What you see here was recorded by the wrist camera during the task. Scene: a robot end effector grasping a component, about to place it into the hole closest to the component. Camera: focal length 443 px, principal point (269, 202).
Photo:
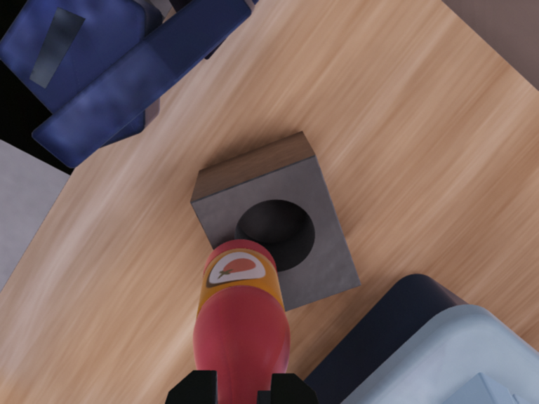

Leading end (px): (240, 271)
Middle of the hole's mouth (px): (274, 237)
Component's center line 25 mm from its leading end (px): (240, 297)
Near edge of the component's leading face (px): (237, 238)
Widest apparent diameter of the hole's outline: 81 px
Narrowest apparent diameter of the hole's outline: 72 px
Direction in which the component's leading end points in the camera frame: [-0.07, -0.26, 0.96]
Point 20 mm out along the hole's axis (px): (278, 258)
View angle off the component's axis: 24°
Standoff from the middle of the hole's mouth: 4.0 mm
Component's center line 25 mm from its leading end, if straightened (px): (240, 304)
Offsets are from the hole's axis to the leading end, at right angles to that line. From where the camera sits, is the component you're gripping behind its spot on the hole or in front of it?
Behind
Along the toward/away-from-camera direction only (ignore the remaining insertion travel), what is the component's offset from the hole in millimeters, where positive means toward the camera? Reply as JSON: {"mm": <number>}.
{"mm": -14.5}
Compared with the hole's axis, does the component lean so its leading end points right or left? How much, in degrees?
Left, 1°
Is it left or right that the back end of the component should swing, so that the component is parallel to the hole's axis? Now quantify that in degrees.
Left, 1°
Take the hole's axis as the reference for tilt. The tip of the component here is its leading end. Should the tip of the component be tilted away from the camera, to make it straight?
No
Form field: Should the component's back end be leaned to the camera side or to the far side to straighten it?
The back end should be leaned 7° to the far side.
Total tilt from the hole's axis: 7°
